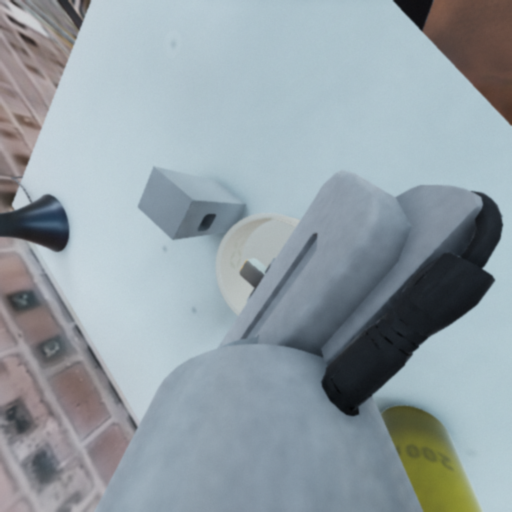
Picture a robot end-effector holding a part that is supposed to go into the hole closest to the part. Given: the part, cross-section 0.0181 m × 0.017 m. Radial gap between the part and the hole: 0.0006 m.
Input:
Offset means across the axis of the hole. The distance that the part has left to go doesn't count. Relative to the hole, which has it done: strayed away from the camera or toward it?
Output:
away

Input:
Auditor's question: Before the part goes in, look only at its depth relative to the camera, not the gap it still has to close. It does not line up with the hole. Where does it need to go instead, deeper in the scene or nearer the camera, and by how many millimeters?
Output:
Nearer the camera, 13.1 mm

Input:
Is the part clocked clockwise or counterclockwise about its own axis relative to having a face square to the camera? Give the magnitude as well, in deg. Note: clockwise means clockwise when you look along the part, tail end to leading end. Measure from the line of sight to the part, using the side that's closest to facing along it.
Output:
Counterclockwise, 26 deg

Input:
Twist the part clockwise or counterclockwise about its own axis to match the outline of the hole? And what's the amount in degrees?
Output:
0 deg

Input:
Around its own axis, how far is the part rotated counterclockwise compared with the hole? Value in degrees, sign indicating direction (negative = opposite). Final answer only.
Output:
0
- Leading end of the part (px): (245, 264)
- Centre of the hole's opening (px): (206, 222)
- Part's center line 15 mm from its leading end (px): (257, 275)
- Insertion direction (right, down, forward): [-0.74, -0.64, 0.21]
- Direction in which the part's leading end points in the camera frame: [-0.73, -0.60, 0.34]
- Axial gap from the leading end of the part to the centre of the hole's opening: 50.7 mm
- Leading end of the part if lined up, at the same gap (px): (247, 257)
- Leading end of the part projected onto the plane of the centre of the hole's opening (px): (207, 231)
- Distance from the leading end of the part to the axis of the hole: 14.3 mm
